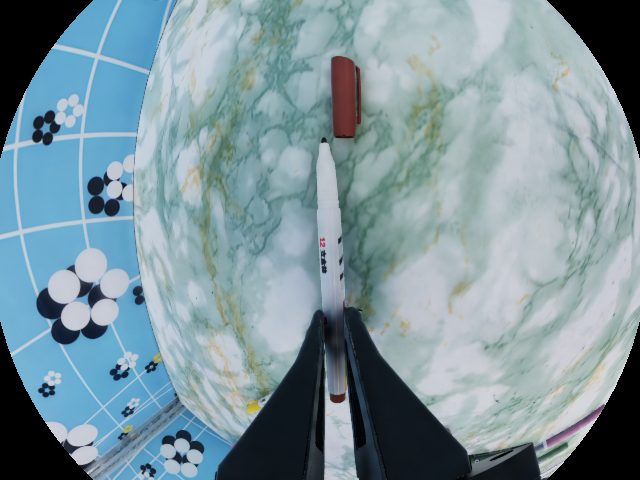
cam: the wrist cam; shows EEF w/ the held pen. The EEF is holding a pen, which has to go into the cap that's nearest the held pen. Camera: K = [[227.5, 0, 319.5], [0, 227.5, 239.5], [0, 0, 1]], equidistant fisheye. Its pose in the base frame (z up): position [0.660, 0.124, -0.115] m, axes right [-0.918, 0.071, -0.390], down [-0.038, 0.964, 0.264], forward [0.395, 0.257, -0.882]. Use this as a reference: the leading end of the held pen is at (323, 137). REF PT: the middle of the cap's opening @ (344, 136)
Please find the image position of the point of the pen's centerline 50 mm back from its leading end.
(330, 249)
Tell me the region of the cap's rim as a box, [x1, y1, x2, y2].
[334, 135, 354, 138]
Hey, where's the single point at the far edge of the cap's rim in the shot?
(344, 138)
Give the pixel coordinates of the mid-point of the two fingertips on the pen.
(335, 320)
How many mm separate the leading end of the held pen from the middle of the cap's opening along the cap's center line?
1.1 mm
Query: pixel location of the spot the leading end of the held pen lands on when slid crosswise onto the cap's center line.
(344, 139)
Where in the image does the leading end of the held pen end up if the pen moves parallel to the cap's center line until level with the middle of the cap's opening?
(323, 134)
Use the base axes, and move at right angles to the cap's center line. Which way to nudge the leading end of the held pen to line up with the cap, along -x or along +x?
-x
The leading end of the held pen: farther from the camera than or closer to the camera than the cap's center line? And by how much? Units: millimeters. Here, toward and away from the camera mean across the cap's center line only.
Hard to tell from this view: somewhere between 8.0 mm closer and 5.0 mm farther. I'd look again from closer, or from another side.
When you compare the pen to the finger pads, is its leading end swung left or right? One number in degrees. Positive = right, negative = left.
0
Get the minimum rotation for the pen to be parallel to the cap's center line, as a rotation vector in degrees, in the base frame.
[-11, 1, -8]
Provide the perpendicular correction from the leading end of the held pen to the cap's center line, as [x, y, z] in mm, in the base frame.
[-7.0, 0.4, -8.9]
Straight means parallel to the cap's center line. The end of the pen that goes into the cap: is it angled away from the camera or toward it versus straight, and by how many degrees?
Away from the camera, 14°
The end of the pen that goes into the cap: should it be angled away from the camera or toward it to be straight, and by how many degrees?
Toward the camera, 14°
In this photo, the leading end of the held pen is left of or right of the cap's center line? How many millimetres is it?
left, 9.6 mm
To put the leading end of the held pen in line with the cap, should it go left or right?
right
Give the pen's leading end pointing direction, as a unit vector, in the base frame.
[0.07, -0.98, -0.19]
